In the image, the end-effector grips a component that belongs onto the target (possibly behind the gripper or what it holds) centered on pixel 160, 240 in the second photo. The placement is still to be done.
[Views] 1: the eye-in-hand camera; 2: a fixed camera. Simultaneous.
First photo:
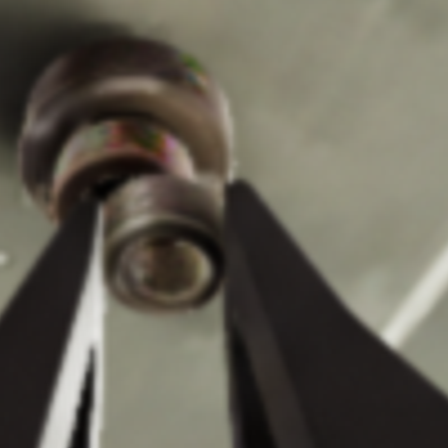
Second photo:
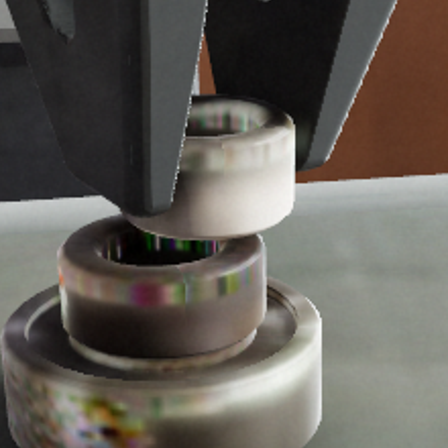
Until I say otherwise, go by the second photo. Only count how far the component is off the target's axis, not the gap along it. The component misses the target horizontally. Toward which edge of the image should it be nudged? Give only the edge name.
left
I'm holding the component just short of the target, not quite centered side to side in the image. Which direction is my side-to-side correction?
Leftward.
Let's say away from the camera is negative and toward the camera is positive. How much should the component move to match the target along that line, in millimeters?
+2.8 mm
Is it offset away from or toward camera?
Away
